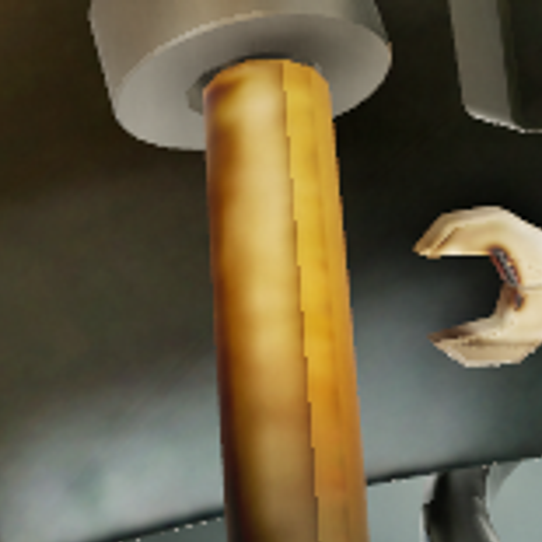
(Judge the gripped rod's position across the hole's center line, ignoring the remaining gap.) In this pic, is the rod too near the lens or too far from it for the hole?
Too near
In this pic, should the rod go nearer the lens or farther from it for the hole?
Farther
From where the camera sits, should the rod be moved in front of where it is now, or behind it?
behind
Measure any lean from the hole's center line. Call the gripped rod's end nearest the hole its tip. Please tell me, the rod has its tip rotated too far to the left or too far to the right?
Too far to the right.
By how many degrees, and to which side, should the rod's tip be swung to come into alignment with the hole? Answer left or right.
8 degrees, left
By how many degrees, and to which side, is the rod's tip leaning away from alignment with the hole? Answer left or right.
8 degrees, right
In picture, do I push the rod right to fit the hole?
No
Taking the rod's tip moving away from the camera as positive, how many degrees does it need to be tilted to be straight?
-11°
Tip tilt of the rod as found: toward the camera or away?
As found, the tip is tilted 11° away from the camera.
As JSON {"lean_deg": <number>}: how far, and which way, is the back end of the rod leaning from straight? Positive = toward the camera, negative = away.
{"lean_deg": 11}
